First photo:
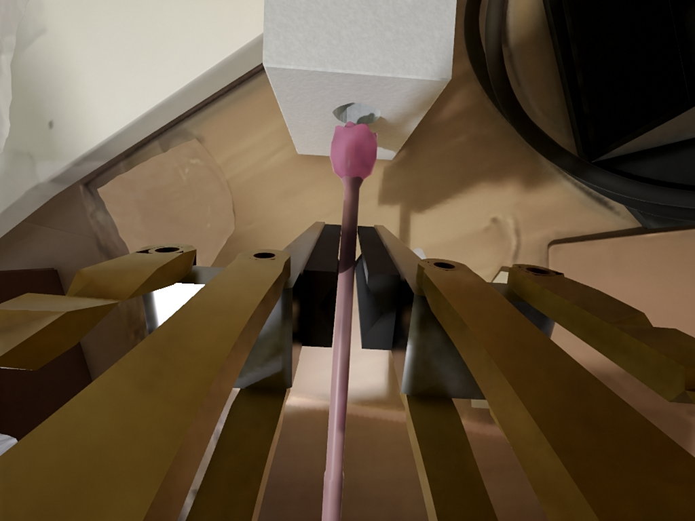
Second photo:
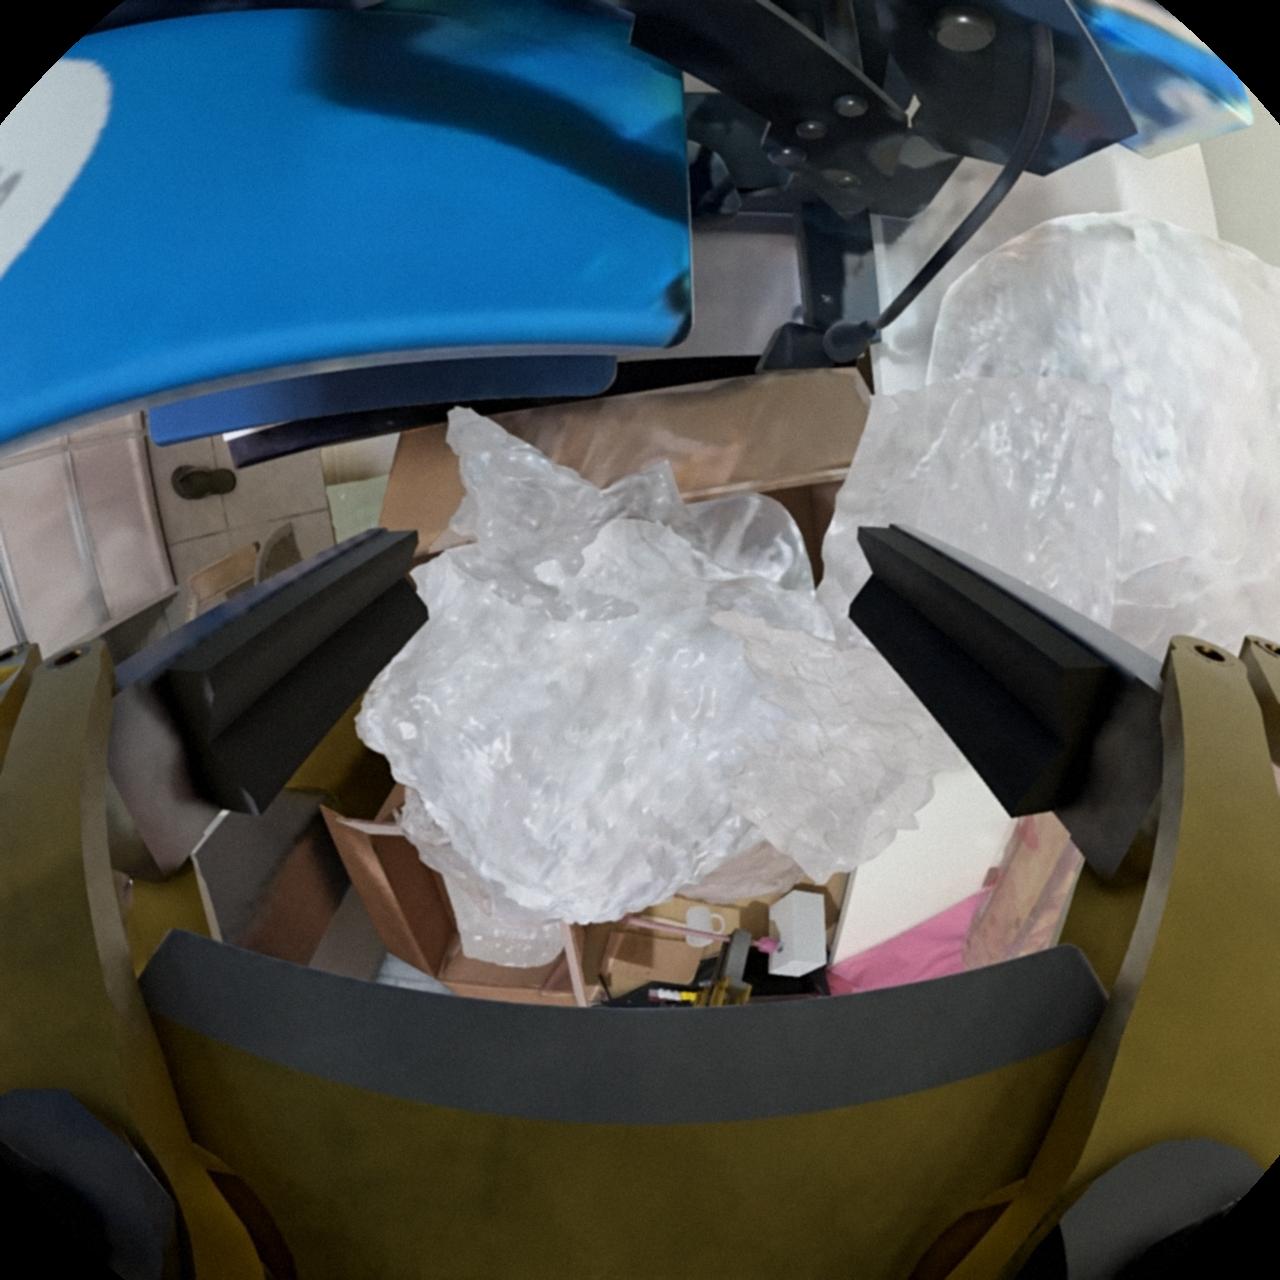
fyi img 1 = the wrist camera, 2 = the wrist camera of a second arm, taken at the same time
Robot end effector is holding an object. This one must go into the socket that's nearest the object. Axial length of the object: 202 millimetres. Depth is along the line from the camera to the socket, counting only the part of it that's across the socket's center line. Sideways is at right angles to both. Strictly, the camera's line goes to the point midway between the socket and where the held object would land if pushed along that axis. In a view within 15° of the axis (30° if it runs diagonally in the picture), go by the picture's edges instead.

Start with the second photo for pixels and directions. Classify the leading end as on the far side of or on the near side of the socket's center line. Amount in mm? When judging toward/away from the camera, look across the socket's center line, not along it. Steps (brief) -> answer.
The second photo: leading end at (775, 946), socket at (780, 944)
The first photo: leading end at (355, 127), socket at (356, 114)
Let g be the gap along the axis, d the offset away from the second photo's camera, and s the offset downward in the second photo
s ≈ 2.8 mm
In the second photo it looks 5.2 mm out along the axis: 0.89 g + 0.46 d = 5.2
In the first photo it looks -0.3 mm across the axis (right is positive): 0.91 d + 0.41 s = -0.3
Solving: g = 6.7 mm, d = -1.6 mm
=> 1.6 mm to the near side
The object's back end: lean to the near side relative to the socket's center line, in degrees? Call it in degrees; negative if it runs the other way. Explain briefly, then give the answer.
If it were straight, the object would be seen about 63° from end-on
It's seen about 62° from end-on
Its back end leans 63 - 62 = 1° to the near side, so its leading end points to the far side
=> +1
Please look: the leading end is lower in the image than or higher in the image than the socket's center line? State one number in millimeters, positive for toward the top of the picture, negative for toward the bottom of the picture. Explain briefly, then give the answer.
Leading end at (775, 946), socket at (780, 944)
Gap along the axis ≈ 6.7 mm
Pushed straight in, it lands at (780, 946)
Its miss has a component of 2.2 px toward the bottom of the picture
Scale that way ≈ 0.79 px/mm
Offset = 2.2 / 0.79 = 2.8 mm
=> -2.8
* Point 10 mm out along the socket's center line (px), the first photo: (355, 137)
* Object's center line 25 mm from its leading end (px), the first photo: (351, 185)
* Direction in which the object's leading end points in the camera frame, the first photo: [0.06, -1.00, -0.06]
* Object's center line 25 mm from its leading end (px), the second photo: (757, 943)
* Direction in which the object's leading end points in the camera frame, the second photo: [0.94, 0.31, 0.12]
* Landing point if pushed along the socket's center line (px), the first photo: (356, 111)
